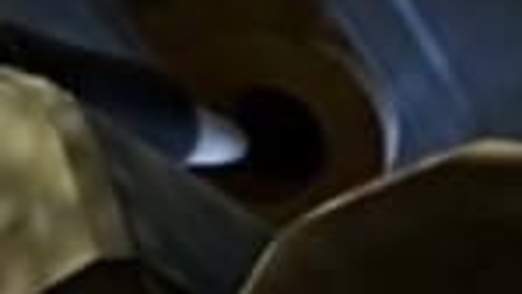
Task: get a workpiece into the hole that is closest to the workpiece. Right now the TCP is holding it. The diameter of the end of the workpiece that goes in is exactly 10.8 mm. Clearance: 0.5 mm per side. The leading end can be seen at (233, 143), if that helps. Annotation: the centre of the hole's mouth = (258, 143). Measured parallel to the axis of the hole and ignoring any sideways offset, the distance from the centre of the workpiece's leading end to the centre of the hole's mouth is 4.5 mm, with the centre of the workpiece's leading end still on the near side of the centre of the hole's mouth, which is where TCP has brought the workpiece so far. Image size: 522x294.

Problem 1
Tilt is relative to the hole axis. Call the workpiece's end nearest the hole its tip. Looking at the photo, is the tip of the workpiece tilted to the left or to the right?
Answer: To the right.

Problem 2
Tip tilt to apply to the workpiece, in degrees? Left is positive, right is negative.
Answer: +14°

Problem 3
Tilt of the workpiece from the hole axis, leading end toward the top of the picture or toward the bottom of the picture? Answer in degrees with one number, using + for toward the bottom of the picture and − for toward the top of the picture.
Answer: 8

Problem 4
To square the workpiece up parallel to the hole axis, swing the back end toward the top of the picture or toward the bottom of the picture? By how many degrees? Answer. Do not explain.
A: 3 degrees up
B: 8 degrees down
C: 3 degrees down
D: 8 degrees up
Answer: B

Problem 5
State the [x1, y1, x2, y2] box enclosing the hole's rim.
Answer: [195, 85, 324, 203]

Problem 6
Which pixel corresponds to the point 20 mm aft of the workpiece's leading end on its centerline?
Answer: (141, 123)

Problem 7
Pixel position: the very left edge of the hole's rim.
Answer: (195, 141)

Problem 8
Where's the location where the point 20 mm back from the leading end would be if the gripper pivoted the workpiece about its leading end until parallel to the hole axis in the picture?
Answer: (202, 157)

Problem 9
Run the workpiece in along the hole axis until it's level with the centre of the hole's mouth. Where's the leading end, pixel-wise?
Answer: (239, 141)

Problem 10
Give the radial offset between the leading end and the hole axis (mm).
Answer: 1.8 mm
